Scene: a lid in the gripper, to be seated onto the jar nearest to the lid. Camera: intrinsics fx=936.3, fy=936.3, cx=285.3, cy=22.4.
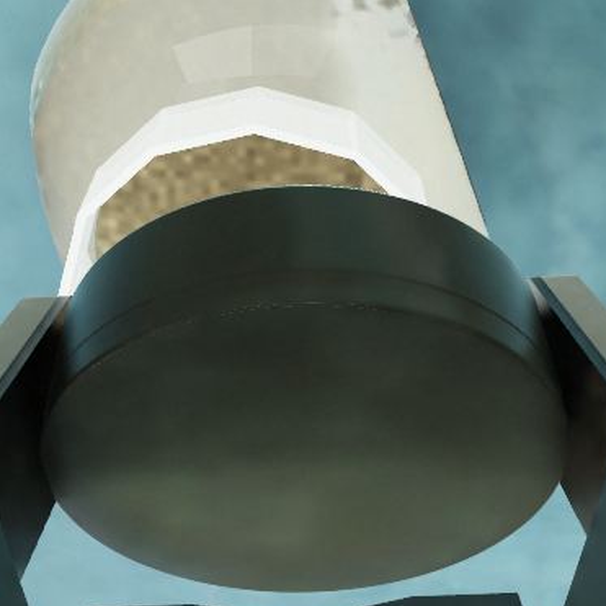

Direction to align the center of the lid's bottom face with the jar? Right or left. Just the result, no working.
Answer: Left
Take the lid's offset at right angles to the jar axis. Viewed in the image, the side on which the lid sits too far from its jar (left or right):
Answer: Right
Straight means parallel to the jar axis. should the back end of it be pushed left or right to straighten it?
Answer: left
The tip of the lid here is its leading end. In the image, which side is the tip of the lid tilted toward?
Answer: Left
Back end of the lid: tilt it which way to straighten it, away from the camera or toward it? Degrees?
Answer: Toward the camera, 17°
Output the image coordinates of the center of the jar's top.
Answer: (254, 304)
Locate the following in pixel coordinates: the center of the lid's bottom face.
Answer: (301, 352)
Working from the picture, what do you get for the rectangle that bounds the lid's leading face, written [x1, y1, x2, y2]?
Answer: [63, 183, 539, 479]
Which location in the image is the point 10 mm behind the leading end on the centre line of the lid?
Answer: (303, 419)
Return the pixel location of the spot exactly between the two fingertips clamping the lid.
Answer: (302, 355)
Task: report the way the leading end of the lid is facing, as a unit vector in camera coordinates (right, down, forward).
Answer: [-0.01, -0.58, 0.82]
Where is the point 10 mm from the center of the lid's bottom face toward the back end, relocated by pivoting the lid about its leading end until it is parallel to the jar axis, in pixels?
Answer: (301, 403)
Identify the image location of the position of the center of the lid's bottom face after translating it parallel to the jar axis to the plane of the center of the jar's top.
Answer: (301, 305)
